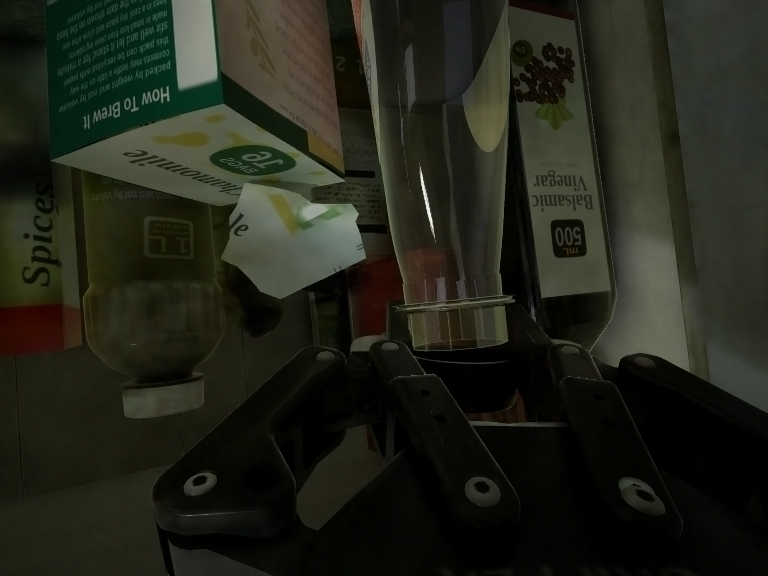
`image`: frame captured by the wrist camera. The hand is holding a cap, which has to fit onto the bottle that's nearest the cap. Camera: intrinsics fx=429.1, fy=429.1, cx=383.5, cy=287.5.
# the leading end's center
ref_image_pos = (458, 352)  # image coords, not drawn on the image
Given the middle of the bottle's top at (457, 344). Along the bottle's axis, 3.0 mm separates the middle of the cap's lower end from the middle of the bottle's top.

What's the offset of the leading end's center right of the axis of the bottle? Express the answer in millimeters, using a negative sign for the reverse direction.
0.2

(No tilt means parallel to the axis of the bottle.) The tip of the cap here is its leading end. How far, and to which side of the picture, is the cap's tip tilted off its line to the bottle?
7° to the right

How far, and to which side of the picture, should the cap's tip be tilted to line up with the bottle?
7° to the left

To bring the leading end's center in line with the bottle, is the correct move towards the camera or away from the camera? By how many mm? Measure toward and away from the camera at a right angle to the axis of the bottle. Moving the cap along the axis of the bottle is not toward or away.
Unclear from this view: somewhere between 3.0 mm towards and 12.0 mm away. A closer look or another angle would help.

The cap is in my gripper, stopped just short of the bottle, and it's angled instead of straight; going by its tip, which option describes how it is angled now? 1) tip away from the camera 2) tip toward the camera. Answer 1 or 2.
2

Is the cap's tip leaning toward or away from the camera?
It's leaning toward the camera.

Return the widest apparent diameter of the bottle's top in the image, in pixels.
98 px

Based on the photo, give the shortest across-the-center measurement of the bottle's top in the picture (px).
10 px

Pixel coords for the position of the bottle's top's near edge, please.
(457, 350)

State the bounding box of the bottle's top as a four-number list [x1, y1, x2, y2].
[409, 338, 507, 351]

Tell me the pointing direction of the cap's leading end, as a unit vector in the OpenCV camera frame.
[0.03, -1.00, -0.01]

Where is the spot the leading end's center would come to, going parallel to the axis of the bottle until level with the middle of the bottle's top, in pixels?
(457, 344)
